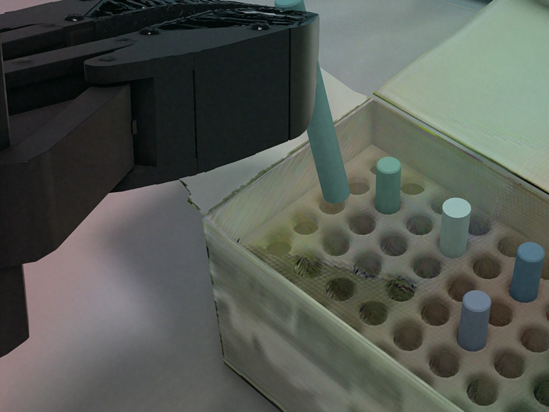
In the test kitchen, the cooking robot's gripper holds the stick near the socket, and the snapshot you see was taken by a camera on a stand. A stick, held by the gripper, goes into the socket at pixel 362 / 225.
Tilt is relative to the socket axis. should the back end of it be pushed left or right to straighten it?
right

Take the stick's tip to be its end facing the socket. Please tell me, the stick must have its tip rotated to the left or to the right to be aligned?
To the left.

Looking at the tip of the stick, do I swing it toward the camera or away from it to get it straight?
Away

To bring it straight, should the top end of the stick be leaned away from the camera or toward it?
Lean it 5 degrees toward the camera.

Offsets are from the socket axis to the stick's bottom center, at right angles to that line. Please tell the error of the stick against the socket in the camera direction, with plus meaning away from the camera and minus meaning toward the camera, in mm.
-1 mm

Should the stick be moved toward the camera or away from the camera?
away from the camera

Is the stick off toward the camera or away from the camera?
toward the camera

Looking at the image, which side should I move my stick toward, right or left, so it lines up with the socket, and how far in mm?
Right, 8 mm

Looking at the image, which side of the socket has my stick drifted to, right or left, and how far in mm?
Left, 8 mm

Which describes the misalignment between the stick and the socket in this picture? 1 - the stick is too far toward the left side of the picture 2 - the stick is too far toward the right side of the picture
1
